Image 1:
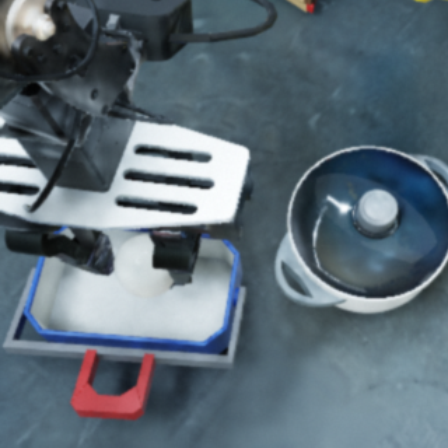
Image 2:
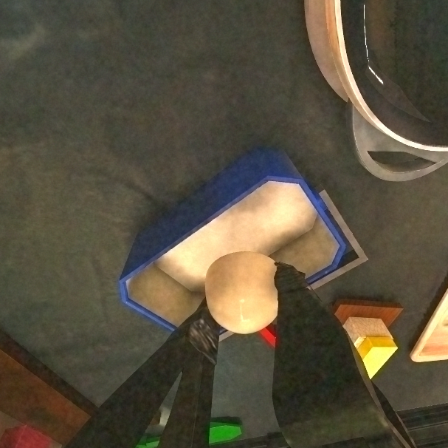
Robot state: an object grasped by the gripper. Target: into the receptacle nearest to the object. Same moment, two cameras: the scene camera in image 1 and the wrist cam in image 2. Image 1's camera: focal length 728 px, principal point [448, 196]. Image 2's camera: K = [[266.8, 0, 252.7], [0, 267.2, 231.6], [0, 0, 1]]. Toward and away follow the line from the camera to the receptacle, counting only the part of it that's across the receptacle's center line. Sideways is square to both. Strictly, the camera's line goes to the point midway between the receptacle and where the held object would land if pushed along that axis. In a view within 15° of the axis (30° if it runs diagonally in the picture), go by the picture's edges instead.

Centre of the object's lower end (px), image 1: [150, 269]
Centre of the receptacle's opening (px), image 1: [136, 281]
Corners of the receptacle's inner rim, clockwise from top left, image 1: [53, 221], [237, 240], [220, 343], [23, 328]
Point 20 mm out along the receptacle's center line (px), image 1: [130, 271]
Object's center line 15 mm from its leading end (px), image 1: [143, 261]
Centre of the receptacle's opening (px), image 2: [233, 274]
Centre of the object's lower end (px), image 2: [244, 276]
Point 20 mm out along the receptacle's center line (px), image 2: [236, 301]
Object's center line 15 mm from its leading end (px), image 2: [244, 301]
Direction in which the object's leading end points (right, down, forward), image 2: [-0.04, -0.64, 0.76]
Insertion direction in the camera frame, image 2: [-0.13, -0.58, 0.81]
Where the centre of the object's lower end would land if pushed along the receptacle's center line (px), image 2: [242, 260]
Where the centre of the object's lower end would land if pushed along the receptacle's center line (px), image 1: [154, 275]
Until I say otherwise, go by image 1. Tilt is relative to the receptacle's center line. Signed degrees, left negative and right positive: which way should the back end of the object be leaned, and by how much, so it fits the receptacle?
+6°
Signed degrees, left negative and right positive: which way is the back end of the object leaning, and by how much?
-6°
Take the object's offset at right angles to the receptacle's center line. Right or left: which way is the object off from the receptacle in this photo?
It's off to the right.
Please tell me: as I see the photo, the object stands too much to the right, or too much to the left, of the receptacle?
Too much to the right
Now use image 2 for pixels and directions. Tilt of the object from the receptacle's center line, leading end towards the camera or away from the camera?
Towards
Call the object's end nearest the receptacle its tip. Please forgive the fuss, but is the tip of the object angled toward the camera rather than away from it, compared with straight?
Yes
